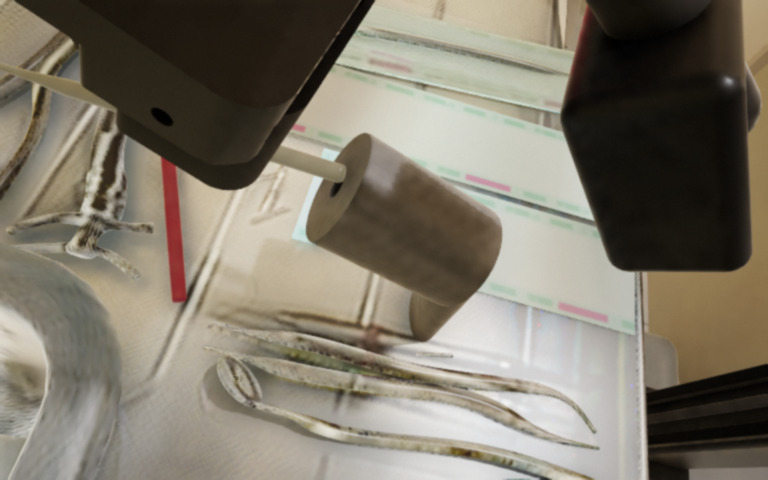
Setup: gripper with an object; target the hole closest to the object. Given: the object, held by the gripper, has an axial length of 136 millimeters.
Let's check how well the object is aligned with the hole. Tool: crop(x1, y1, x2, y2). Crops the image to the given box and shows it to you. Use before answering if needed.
crop(240, 90, 390, 240)
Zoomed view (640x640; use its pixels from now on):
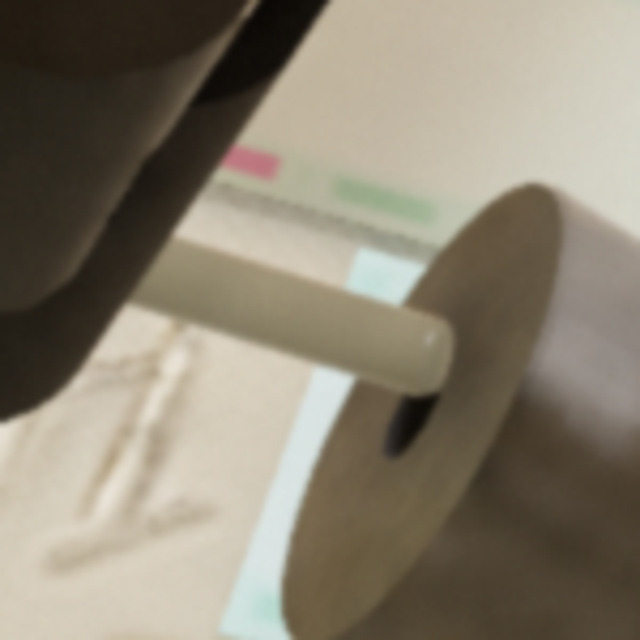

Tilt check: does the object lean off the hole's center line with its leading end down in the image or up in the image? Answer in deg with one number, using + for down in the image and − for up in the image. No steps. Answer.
-11

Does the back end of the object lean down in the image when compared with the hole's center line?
Yes

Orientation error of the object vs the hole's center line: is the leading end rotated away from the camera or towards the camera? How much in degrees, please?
Towards, 33°

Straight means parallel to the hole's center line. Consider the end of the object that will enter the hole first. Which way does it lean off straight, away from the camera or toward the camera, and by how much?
Toward the camera, 33°

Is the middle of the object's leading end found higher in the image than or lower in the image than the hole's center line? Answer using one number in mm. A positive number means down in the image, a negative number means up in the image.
-4

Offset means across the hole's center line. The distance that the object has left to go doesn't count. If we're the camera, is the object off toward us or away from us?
toward us

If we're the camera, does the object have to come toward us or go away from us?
away from us

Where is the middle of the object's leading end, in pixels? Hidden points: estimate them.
(441, 361)

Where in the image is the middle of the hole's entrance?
(413, 411)

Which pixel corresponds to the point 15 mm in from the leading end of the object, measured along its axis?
(232, 295)

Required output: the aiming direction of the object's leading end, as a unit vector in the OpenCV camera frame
[0.94, 0.31, -0.15]

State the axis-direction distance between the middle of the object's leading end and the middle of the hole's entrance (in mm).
2 mm

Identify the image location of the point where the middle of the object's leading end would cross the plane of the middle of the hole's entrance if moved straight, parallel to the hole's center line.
(468, 377)

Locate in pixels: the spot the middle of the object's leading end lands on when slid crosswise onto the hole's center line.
(387, 396)

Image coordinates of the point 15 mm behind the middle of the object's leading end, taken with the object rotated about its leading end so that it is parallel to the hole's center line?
(239, 246)

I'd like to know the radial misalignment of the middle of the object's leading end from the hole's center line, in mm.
8 mm
